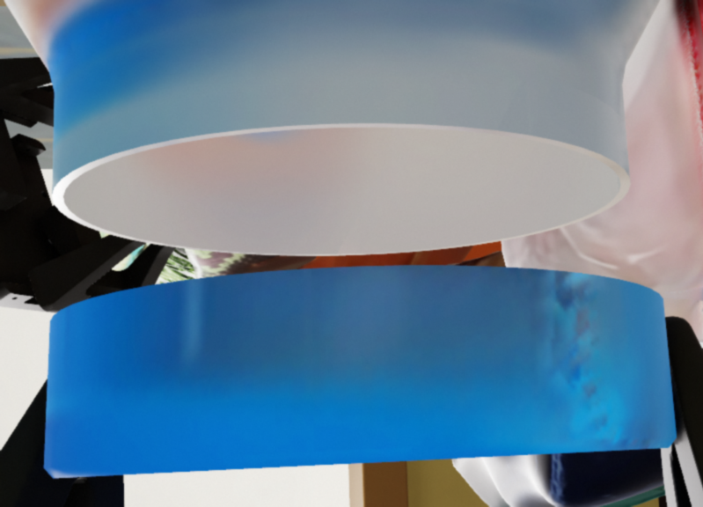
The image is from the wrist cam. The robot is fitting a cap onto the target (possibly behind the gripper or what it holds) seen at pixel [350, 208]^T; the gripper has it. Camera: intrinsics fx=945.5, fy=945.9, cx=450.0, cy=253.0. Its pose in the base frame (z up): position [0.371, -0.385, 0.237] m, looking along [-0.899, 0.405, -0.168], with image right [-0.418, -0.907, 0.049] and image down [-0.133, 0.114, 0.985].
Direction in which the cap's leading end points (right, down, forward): [-0.05, -0.98, 0.21]
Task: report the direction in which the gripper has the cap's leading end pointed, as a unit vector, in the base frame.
[-0.04, 0.02, -1.00]
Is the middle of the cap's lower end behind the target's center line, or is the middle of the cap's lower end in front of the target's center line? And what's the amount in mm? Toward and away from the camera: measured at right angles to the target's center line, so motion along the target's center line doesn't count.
Behind, 5.4 mm
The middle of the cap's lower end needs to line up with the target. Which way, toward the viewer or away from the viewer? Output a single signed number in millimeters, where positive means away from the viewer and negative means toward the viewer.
-5.4
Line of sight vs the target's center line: 77°
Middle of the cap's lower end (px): (366, 324)
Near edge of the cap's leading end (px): (366, 266)
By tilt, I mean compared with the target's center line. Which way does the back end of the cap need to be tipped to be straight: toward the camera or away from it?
The back end needs to be tipped away from the camera.
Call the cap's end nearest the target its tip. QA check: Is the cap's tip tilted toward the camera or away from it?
The tip is tilted 2° away from the camera.
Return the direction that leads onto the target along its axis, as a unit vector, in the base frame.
[0.00, 0.00, -1.00]
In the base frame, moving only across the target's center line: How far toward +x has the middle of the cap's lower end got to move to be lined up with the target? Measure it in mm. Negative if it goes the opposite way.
+5.5
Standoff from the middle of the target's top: 14.8 mm
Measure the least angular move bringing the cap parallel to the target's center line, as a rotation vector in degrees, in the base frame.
[-1, -2, 0]
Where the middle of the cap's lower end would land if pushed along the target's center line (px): (362, 216)
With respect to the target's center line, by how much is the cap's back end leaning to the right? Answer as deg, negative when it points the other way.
0
